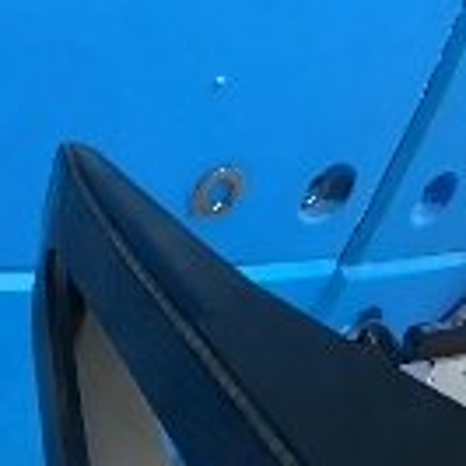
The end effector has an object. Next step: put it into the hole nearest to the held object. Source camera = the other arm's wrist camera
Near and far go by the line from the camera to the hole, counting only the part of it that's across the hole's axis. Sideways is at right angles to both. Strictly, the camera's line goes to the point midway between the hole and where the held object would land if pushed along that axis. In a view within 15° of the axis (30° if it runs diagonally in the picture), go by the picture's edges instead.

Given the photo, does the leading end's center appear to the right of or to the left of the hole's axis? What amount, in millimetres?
Hard to tell from this view: probably between 10 mm left and 1 mm right. I'd look again from closer, or from another side.
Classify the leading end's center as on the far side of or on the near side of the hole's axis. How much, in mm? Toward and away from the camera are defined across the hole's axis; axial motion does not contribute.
Can't tell exactly from this view: probably between 10 mm to the near side and 15 mm to the far side. A closer look or another angle would help.
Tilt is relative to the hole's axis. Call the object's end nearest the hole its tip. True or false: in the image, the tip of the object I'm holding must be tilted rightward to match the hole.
False
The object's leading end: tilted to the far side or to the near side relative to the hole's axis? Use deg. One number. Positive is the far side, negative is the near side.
-2
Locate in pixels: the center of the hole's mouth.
(360, 328)
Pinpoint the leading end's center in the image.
(360, 331)
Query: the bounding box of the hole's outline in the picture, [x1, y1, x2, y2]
[337, 306, 382, 349]
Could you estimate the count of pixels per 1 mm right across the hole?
1.5
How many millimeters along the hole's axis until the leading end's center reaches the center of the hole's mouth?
Hard to tell at this size: roughly 0 to 33 mm. A closer look would settle it.
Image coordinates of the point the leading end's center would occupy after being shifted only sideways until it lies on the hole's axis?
(364, 332)
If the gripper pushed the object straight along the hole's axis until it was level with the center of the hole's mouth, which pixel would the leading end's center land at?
(356, 327)
